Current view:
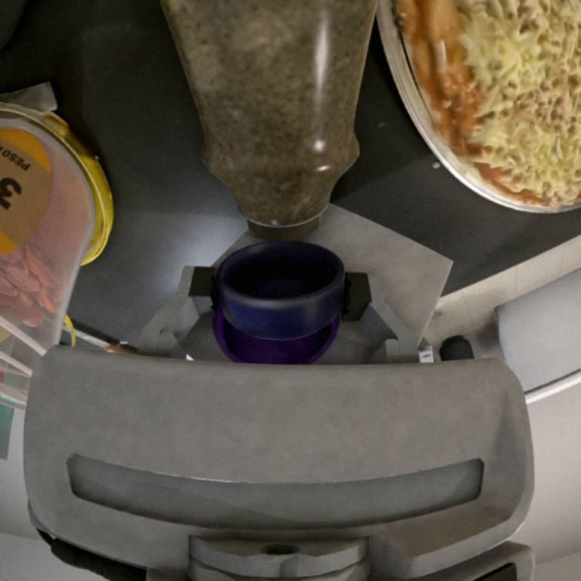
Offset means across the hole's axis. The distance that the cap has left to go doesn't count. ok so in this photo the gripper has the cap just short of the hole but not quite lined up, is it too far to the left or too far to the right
too far to the right
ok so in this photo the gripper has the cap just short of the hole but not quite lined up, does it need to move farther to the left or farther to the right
farther to the left
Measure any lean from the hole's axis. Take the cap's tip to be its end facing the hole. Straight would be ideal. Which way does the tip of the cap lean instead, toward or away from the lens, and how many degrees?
Toward the lens, 24°
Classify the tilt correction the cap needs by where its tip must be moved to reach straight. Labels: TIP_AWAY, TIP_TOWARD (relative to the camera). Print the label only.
TIP_AWAY
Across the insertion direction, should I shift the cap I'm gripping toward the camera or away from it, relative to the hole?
I should shift it away from the camera.
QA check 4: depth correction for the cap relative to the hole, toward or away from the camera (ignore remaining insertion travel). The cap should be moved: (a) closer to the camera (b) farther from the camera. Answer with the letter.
b
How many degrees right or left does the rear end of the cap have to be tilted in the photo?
5° left.
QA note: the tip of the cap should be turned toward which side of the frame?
Right
